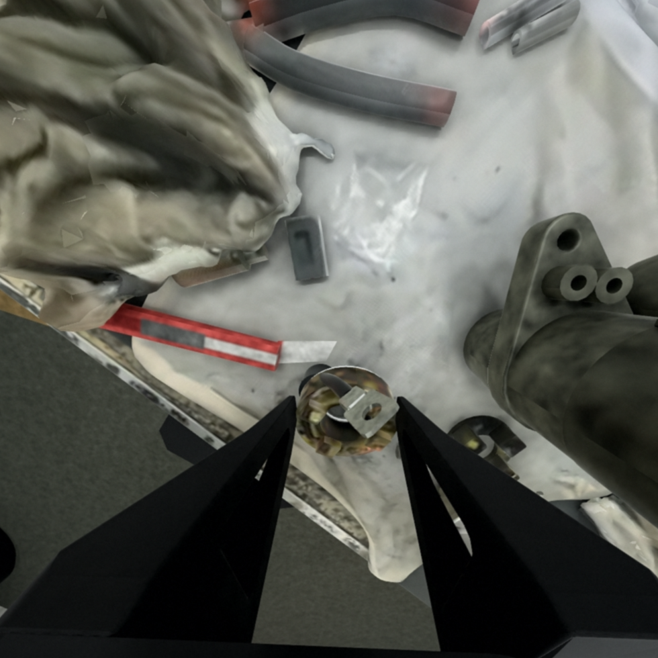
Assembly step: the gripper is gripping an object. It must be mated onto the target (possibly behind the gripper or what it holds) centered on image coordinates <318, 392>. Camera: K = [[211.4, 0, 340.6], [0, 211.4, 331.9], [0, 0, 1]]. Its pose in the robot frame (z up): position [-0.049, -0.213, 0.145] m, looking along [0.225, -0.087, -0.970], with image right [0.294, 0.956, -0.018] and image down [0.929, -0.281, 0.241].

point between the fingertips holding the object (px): (345, 405)
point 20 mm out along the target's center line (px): (314, 410)
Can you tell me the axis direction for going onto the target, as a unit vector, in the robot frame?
[0.00, 0.00, -1.00]
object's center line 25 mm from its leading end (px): (346, 441)
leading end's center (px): (346, 402)
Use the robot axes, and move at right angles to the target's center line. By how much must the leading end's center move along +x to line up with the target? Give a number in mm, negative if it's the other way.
-3.2
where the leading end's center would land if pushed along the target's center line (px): (346, 389)
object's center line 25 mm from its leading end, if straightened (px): (346, 432)
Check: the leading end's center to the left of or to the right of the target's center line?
right
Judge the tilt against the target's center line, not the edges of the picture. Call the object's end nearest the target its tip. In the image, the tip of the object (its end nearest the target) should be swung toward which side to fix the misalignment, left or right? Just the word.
right
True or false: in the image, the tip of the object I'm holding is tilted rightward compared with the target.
False
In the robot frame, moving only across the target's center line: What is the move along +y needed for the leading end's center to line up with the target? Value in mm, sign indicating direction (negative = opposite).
-18.1
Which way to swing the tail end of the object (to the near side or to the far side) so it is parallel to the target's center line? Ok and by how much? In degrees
13° to the near side
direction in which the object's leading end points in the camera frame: [0.01, -0.45, 0.89]
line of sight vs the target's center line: 30°
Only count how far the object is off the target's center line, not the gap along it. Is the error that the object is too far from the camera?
No
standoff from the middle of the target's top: 15.2 mm
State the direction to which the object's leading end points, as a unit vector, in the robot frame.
[-0.22, 0.06, -0.97]
